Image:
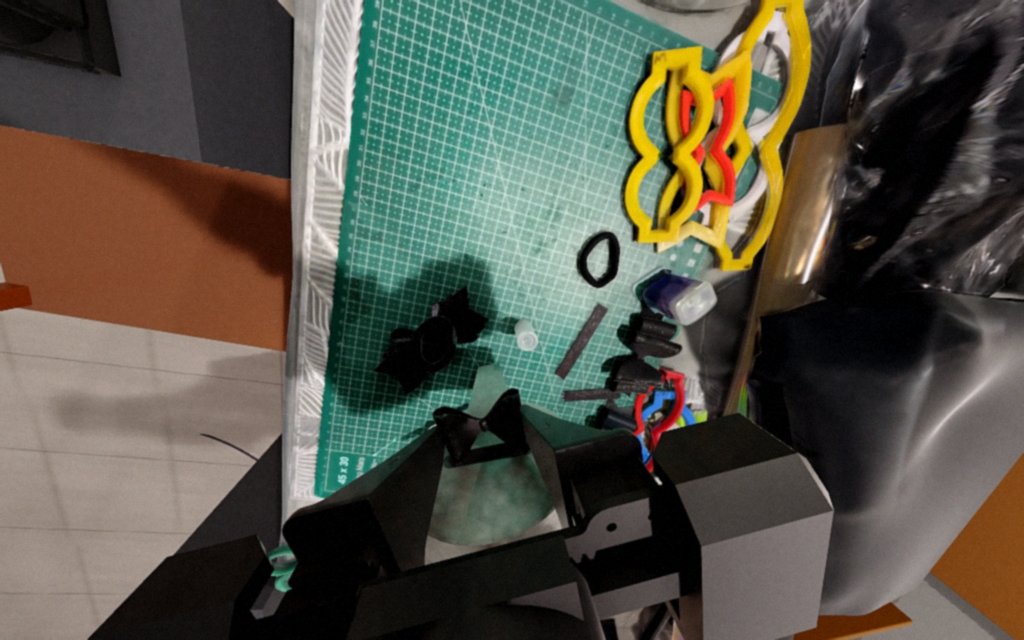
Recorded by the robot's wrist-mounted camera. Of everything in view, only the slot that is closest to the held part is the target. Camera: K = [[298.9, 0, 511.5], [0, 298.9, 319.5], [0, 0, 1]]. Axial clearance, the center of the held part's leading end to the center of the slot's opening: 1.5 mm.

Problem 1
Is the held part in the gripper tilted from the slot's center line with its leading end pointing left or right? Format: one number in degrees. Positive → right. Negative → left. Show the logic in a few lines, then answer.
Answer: Leading end at x=489, y=451
30 mm back along its center line: x=477, y=407
If it were straight, that would be at x=478, y=408
The difference has a component of 1.1 px left
At about 1.87 px/mm, that's 1.1 / 1.87 = 0.6 mm
Its back end leans asin(0.6 / 30) = 1° that way, so its leading end points right
Final answer: 1
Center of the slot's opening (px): x=490, y=453
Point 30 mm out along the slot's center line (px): x=479, y=410
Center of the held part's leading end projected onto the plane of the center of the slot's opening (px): x=490, y=453
